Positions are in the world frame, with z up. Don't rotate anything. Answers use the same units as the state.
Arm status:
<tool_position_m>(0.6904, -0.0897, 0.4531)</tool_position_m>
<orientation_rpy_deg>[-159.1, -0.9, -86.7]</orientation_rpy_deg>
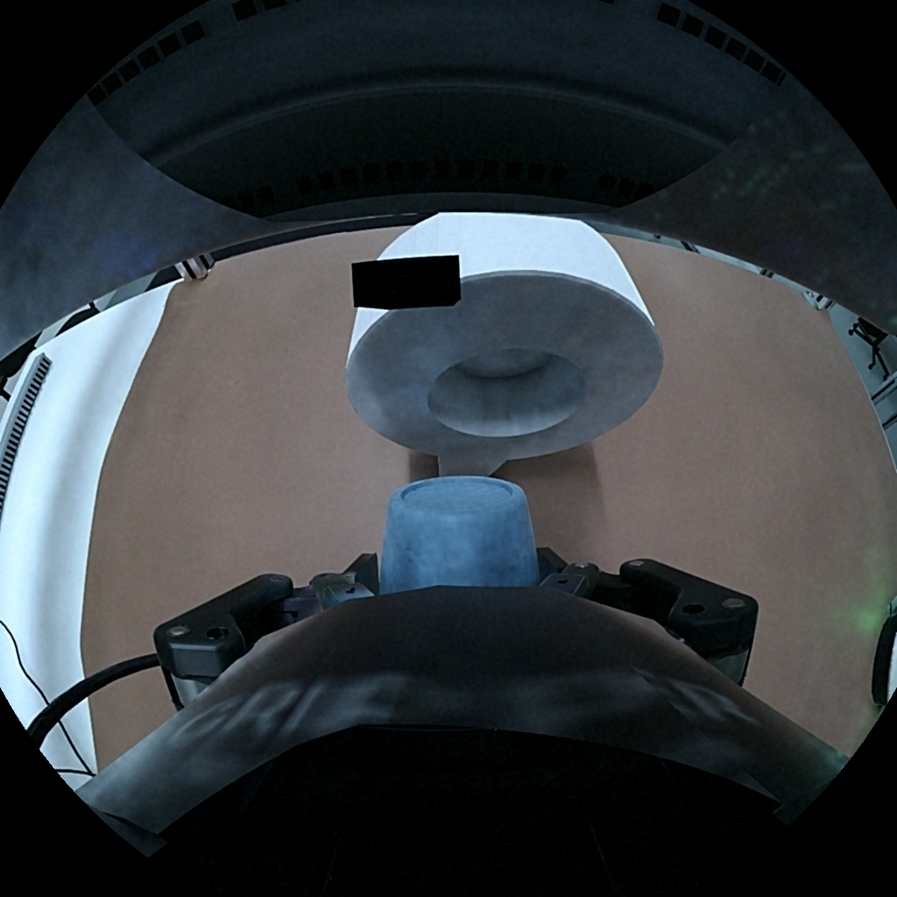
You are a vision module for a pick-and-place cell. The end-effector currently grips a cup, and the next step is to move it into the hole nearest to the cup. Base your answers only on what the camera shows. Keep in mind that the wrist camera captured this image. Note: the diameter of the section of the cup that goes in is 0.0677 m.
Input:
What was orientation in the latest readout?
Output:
[-159.1, -0.9, -86.7]
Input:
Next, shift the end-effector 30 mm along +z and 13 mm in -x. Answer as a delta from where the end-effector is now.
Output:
(-0.0130, 0.0000, 0.0300)
